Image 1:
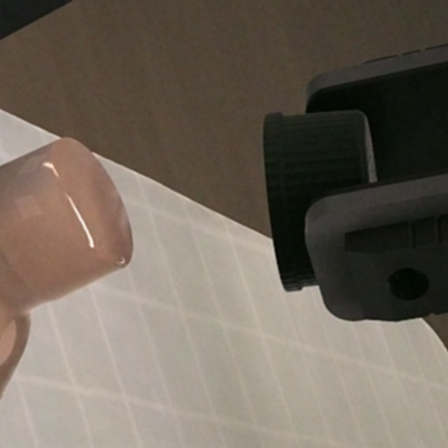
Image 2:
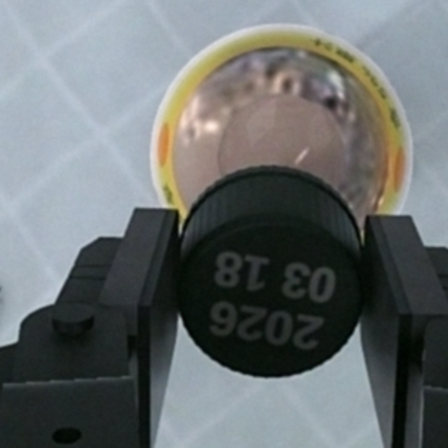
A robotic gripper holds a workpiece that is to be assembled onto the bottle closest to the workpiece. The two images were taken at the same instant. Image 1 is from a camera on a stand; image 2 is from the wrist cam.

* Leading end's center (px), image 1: (276, 202)
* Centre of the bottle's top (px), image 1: (93, 202)
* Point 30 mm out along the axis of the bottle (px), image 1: (240, 128)
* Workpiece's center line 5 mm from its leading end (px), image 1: (305, 199)
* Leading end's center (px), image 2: (270, 248)
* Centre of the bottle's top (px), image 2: (281, 157)
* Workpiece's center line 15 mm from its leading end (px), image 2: (270, 296)
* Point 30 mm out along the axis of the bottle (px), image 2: (282, 158)
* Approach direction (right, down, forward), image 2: [0.04, 0.07, 1.00]
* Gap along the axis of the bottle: 27.8 mm
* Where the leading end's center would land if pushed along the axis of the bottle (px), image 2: (270, 234)
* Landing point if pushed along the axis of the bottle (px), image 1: (140, 267)
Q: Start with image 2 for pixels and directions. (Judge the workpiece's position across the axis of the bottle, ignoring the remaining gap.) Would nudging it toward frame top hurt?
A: No
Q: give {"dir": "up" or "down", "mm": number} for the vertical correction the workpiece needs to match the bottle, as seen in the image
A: {"dir": "up", "mm": 14.9}
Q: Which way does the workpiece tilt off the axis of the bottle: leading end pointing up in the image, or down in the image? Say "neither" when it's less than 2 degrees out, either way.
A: Up
